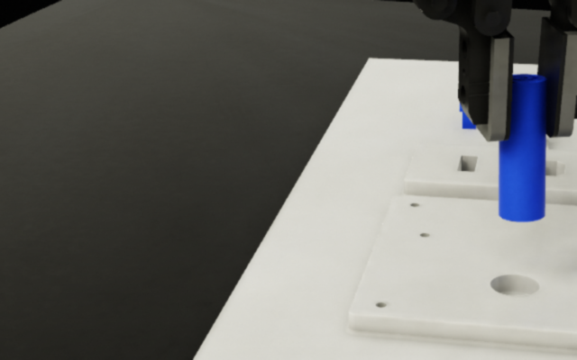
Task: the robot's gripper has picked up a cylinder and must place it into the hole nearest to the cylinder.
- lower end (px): (521, 216)
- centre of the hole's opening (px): (515, 284)
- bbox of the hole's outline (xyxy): [490, 274, 539, 295]
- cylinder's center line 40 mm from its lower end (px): (522, 104)
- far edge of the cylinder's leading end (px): (522, 209)
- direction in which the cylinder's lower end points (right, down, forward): [0.04, 0.97, 0.25]
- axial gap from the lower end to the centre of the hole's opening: 26.3 mm
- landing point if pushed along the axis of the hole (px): (518, 283)

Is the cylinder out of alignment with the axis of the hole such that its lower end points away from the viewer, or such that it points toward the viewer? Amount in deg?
toward, 7°

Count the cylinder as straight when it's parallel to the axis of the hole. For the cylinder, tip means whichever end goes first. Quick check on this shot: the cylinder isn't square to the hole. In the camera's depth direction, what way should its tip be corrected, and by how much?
Away from the camera, 7°

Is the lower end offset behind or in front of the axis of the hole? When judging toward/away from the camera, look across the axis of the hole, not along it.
behind

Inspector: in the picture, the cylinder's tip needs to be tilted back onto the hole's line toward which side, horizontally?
Left

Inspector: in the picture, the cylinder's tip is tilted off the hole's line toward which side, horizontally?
Right

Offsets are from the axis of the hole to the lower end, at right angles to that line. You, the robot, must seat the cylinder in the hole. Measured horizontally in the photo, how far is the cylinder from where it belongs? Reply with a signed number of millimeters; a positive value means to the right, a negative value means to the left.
+1.2 mm

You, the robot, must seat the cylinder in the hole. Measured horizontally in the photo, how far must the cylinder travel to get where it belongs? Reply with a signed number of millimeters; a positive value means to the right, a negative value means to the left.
-1.2 mm
